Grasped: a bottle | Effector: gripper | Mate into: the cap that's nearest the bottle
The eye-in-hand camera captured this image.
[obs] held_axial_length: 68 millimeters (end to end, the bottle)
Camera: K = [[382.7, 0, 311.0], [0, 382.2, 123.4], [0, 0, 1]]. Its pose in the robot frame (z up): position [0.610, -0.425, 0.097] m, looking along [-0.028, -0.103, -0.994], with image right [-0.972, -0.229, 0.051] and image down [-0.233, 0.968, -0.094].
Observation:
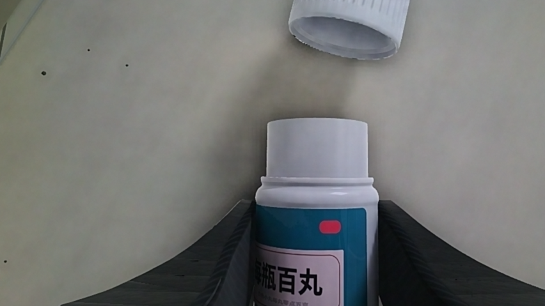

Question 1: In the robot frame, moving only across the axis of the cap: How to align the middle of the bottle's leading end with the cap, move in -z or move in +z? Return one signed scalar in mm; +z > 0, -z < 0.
0.0
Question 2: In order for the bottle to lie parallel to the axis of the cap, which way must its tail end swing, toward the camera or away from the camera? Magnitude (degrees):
Away, 1°
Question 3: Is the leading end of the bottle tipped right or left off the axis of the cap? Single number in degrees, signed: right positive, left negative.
-13
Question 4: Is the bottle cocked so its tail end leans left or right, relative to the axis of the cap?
Right
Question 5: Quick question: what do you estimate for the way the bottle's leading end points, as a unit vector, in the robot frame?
[0.22, -0.98, -0.03]
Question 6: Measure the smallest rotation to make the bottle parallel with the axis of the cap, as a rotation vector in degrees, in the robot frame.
[-2, 0, -13]
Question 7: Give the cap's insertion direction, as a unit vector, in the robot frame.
[0.00, -1.00, 0.00]
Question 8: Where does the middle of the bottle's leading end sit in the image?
(317,124)
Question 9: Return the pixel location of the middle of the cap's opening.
(342,40)
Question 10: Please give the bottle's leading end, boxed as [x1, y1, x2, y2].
[267, 117, 367, 130]
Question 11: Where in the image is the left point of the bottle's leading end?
(267,124)
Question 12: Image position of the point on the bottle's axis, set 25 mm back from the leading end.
(316,207)
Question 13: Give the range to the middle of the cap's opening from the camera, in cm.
12.4 cm
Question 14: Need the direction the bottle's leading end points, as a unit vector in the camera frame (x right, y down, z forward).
[0.01, -0.99, 0.13]
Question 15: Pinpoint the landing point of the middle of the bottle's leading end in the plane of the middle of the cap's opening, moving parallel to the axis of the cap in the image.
(337,39)
